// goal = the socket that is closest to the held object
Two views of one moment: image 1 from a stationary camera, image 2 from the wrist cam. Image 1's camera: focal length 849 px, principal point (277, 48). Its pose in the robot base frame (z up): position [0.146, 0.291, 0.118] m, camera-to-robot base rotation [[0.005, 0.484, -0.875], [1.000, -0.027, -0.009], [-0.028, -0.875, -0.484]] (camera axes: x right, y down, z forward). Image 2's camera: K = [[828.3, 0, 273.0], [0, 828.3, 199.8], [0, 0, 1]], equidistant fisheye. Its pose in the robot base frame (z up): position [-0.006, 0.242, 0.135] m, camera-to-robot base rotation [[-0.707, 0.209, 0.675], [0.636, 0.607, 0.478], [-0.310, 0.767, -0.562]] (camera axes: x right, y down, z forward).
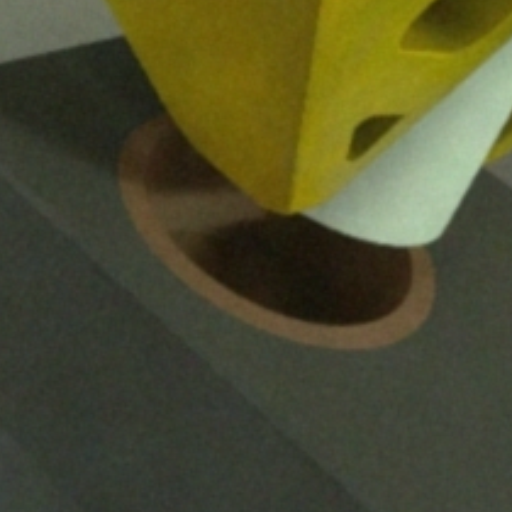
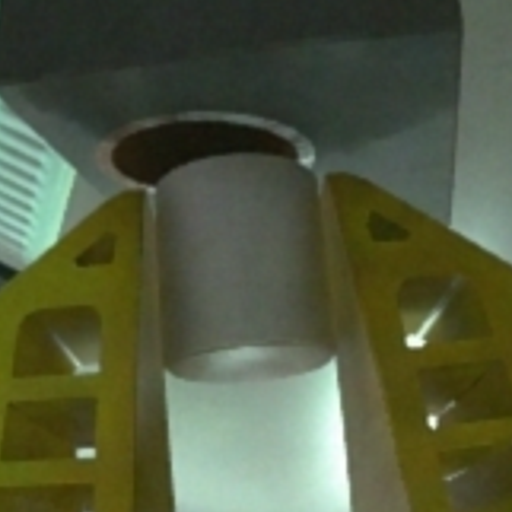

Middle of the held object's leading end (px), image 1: (333, 165)
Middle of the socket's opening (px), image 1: (282, 211)
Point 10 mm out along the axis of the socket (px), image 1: (326, 129)
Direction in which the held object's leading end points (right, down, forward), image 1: [-0.40, 0.86, 0.31]
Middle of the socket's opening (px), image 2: (204, 160)
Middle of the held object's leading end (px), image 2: (236, 191)
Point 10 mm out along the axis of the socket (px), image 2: (204, 224)
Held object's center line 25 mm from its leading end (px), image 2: (250, 359)
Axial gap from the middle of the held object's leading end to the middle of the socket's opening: 5 mm
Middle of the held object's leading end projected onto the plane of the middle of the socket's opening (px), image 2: (235, 160)
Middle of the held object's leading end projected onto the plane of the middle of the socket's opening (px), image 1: (312, 203)
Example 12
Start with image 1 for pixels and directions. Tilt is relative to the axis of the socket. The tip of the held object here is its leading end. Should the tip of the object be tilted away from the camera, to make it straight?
Yes
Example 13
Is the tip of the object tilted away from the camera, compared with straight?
No
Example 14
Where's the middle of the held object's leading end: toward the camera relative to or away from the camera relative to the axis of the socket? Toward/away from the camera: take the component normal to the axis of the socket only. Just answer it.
Away
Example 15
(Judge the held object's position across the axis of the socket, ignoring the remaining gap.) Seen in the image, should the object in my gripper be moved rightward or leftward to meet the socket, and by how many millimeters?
Leftward, 2 mm
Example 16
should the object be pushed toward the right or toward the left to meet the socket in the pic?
toward the left
